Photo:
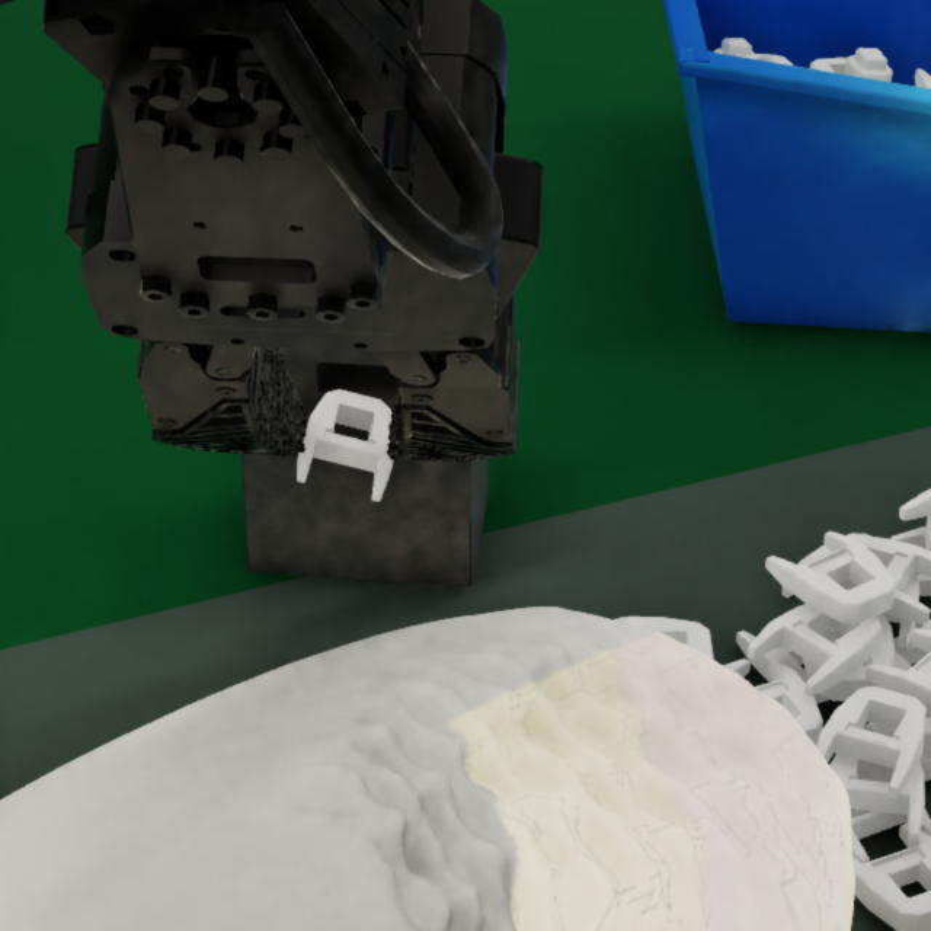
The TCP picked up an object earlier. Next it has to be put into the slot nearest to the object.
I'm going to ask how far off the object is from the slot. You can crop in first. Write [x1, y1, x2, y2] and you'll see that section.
[260, 320, 490, 550]
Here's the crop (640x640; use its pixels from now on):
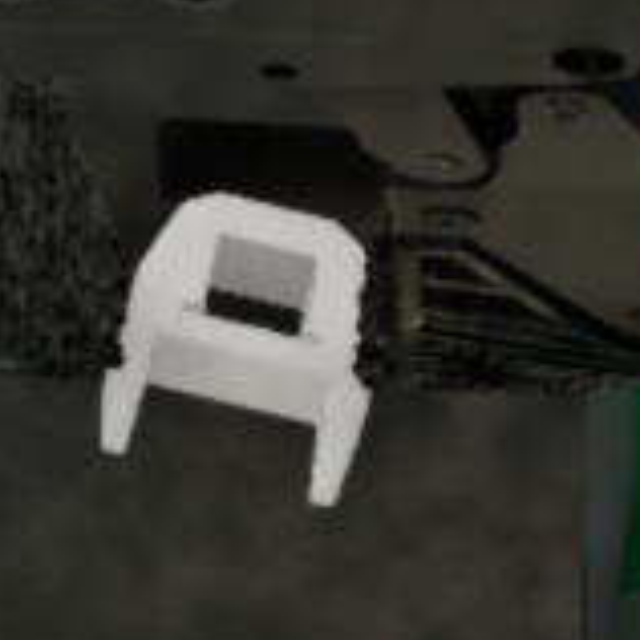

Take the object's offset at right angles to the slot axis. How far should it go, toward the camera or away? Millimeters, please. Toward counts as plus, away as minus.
+4 mm

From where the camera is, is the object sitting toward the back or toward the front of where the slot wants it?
back

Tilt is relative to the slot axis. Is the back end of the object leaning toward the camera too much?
No

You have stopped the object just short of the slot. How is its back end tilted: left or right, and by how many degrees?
Right, 2°

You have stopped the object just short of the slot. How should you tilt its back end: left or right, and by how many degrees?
Left, 2°

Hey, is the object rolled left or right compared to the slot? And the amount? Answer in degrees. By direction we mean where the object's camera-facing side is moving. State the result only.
right, 15°

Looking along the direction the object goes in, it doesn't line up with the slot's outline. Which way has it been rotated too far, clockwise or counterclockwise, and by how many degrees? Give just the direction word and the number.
clockwise 15

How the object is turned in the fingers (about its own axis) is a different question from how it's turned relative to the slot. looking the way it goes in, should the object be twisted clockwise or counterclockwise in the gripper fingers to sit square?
counterclockwise

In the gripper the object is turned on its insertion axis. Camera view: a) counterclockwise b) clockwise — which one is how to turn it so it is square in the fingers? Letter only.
a

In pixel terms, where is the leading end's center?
(270, 230)

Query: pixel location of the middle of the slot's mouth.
(295, 170)

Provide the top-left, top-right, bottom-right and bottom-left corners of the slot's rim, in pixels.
(155, 116), (433, 133), (434, 223), (159, 205)

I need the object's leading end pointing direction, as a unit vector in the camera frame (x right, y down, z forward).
[0.11, -0.67, 0.73]

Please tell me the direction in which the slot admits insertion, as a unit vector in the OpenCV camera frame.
[0.11, -0.57, 0.81]

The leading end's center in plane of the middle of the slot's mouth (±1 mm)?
no

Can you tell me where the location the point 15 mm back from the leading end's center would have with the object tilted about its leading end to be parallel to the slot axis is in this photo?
(246, 324)

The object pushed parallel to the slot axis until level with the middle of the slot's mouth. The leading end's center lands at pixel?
(277, 203)
